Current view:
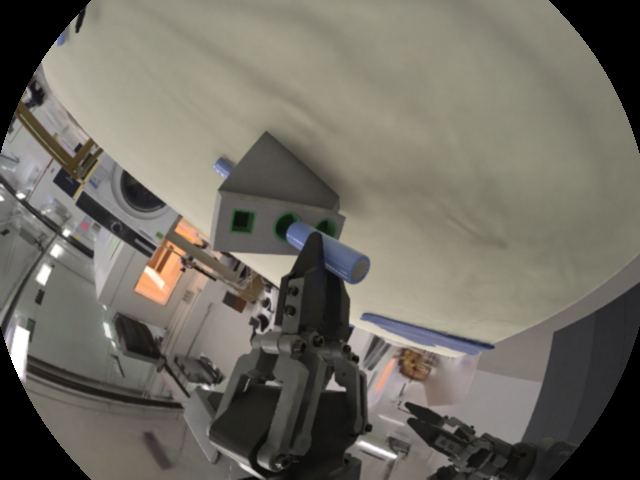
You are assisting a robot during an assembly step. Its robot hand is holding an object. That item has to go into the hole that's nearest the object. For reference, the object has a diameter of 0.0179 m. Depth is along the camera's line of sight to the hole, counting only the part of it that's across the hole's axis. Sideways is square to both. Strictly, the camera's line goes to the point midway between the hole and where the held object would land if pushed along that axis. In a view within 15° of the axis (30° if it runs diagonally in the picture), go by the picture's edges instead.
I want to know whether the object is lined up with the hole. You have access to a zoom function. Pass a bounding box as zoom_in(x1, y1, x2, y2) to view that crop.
zoom_in(250, 170, 380, 300)
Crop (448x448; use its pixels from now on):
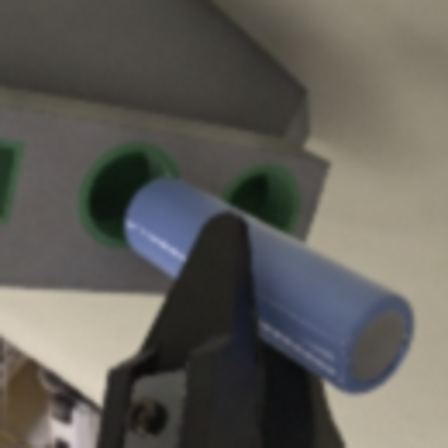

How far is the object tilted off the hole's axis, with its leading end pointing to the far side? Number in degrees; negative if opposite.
-3.2

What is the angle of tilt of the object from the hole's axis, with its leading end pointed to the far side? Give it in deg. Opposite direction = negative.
-3.2

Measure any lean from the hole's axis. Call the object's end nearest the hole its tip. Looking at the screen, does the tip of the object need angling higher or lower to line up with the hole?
Higher

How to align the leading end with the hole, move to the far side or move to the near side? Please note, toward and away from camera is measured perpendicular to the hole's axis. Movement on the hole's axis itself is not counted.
near side

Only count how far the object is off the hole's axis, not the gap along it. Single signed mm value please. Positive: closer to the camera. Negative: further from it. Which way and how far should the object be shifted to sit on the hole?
4.4
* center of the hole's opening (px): [130, 196]
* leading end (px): [159, 216]
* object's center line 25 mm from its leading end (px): [228, 257]
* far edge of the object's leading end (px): [184, 237]
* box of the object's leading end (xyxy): [122, 176, 193, 255]
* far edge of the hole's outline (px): [160, 221]
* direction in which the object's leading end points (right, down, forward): [-0.60, -0.34, 0.72]
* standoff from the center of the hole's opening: 6.8 mm
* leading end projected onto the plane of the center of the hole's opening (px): [145, 205]
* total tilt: 5.9 degrees
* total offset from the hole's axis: 4.4 mm
